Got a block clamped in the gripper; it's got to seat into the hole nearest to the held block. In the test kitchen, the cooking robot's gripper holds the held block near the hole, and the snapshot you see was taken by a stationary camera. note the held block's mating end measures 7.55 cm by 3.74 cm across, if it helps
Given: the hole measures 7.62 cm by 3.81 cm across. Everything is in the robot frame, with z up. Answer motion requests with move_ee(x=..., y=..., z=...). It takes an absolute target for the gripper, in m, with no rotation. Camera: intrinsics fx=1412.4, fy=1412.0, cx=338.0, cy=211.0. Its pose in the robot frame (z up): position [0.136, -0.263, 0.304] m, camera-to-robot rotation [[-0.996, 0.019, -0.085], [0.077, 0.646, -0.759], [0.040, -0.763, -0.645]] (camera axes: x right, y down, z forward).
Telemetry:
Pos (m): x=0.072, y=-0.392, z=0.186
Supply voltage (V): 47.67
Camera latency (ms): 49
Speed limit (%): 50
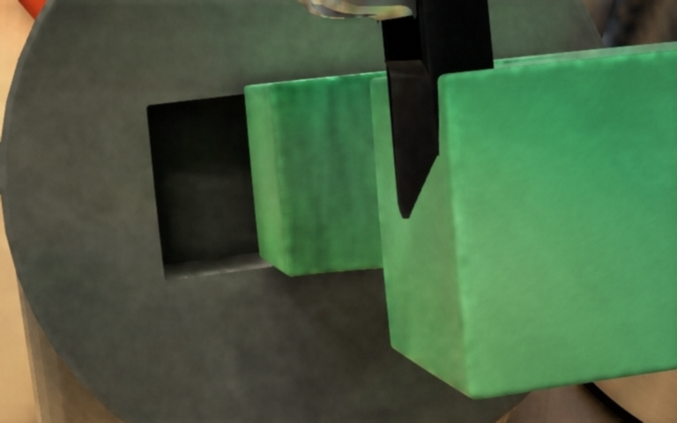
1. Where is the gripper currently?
x=0.072, y=-0.392, z=0.186
